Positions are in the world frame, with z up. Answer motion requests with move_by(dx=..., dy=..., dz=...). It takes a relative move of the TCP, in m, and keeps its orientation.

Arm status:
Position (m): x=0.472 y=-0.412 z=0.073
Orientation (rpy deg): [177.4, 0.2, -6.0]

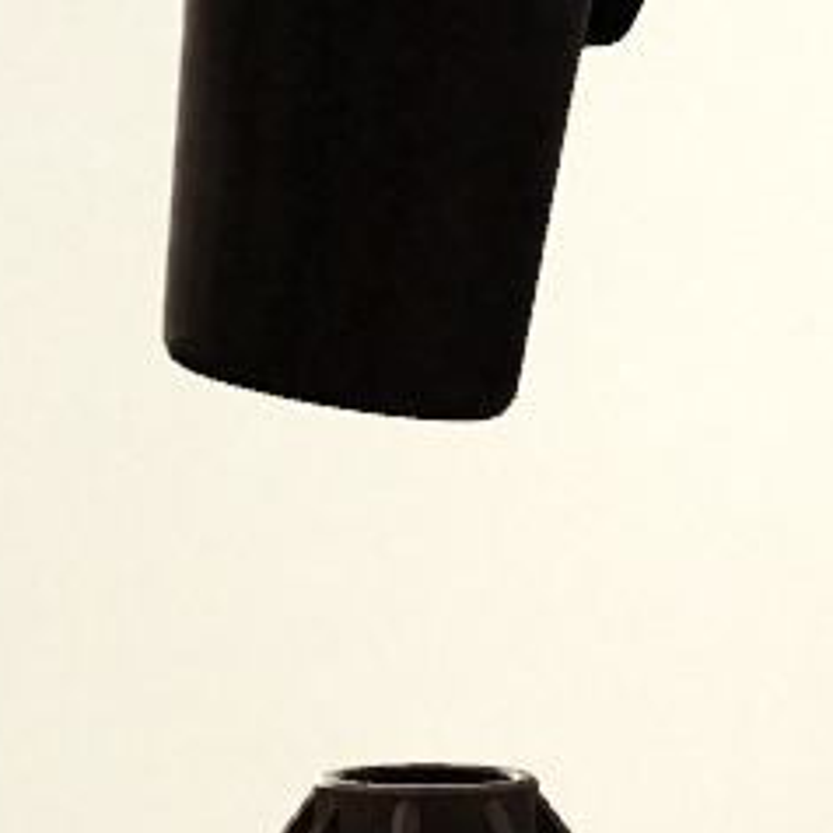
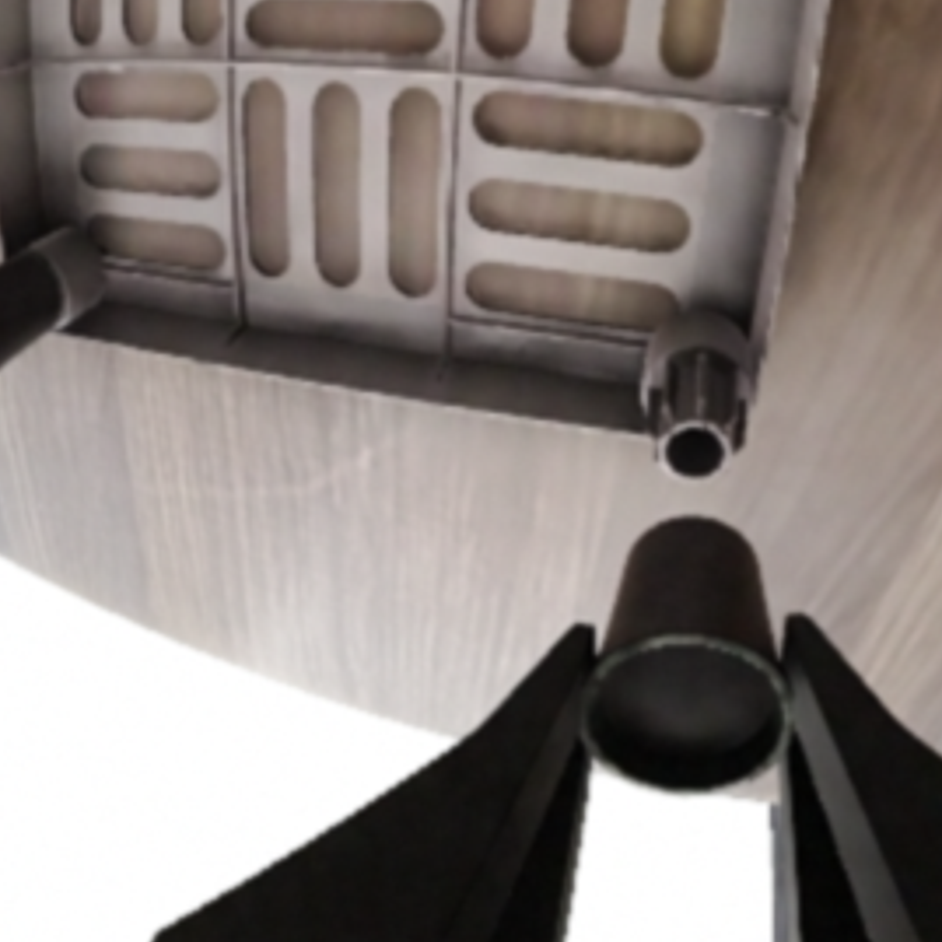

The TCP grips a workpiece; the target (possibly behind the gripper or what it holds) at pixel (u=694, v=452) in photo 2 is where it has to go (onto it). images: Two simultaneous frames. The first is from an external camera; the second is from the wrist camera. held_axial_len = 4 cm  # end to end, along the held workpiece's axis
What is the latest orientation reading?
[177.4, 0.2, -6.0]
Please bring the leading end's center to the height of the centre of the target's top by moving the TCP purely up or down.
move_by(dx=0.000, dy=0.000, dz=-0.025)
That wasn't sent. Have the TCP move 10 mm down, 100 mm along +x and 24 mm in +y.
move_by(dx=0.100, dy=0.024, dz=-0.010)
